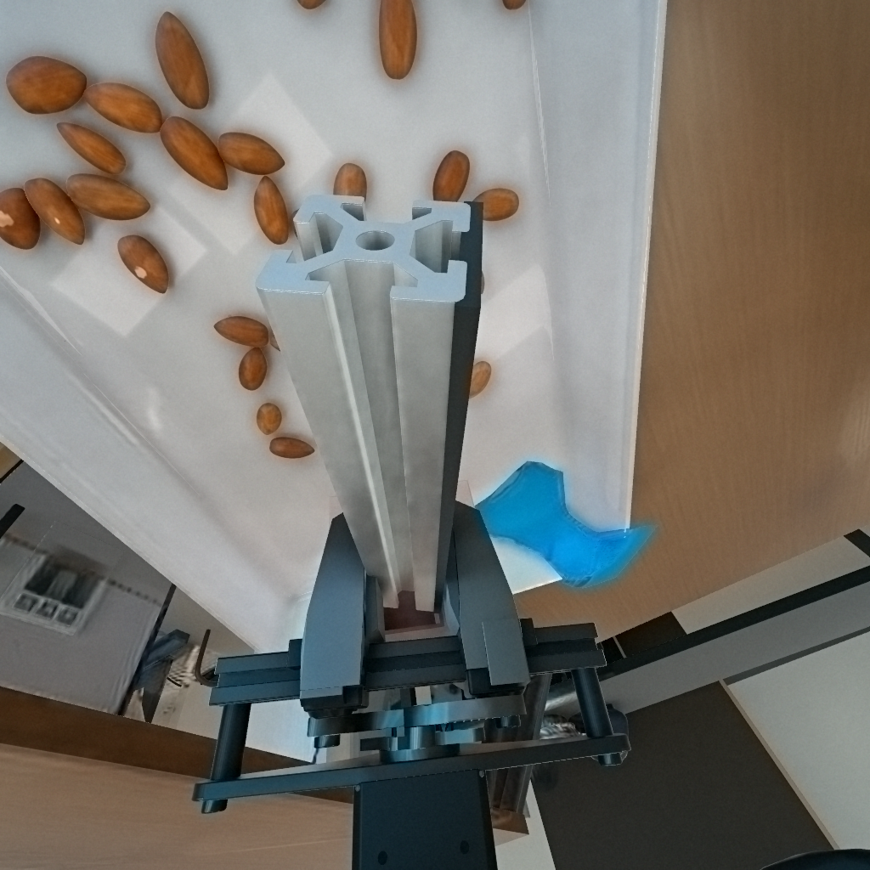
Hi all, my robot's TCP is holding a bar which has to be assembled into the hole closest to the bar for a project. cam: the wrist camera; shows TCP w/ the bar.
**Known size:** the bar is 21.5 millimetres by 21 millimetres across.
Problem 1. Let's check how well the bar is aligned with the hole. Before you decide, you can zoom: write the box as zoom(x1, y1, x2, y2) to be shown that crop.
zoom(240, 370, 520, 650)
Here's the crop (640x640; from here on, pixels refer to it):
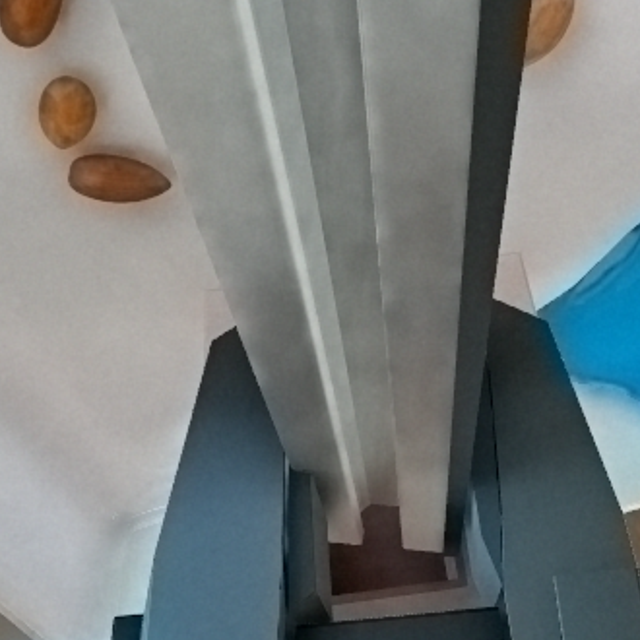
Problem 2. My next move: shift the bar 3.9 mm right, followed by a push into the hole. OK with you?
No. That move goes the wrong way. Tilt the bar's tail end 4° farther from the camera, pivoting on its leading end. Turn it 14° counterclockwise, as seen from its tail end. Shift the bar 3.9 mm left. Then guide it straight in.
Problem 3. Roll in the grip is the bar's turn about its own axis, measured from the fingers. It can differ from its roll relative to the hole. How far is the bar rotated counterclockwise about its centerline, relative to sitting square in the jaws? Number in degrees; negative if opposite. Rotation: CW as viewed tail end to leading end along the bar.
-10
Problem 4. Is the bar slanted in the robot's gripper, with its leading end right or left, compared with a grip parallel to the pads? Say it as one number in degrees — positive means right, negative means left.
0
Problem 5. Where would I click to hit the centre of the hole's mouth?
[372, 514]
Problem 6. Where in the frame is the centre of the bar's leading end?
[395, 479]
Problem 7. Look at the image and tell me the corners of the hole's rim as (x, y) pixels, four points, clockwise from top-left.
[294, 455], [434, 434], [457, 578], [302, 604]
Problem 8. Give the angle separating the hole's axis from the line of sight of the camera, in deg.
19°
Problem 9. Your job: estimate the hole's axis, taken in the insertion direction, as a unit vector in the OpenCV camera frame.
[-0.03, 0.65, 0.76]
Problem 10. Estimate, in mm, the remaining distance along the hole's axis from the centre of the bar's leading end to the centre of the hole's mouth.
15.0 mm
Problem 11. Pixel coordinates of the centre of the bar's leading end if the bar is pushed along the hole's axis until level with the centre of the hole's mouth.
[396, 512]
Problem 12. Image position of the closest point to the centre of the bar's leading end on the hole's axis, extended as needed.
[369, 480]
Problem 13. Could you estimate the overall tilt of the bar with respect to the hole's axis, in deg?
5°
